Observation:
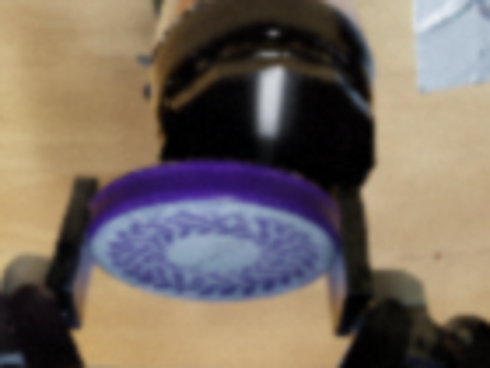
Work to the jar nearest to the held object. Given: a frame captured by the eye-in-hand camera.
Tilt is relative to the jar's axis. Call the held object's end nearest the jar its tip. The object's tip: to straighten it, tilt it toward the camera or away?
Away, by 16.1°.

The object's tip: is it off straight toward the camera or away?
Toward, by 16.1°.

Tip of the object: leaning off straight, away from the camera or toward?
Toward

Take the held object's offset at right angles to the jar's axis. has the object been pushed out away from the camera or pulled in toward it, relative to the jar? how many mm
pushed out away from the camera, 9 mm

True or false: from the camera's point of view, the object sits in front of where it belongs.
False

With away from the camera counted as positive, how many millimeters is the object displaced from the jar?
9 mm

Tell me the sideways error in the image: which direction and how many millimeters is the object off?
Left, 15 mm
